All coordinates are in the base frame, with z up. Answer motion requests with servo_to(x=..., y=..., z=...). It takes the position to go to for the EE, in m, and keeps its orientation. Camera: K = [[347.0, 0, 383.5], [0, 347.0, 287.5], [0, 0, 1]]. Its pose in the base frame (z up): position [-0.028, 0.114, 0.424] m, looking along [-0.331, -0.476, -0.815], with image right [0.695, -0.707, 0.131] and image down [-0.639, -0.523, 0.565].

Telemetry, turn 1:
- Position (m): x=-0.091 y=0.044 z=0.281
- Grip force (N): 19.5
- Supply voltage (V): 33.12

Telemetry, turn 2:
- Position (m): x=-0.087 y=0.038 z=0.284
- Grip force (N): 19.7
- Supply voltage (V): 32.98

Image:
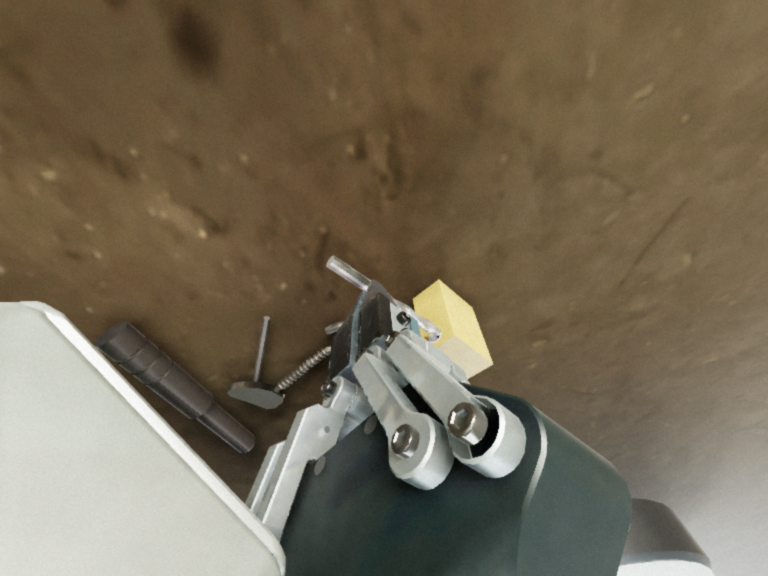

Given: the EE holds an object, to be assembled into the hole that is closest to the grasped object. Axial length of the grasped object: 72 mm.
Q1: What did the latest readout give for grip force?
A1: 19.7 N
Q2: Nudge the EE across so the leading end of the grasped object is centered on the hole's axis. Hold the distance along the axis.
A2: servo_to(x=-0.090, y=0.038, z=0.283)
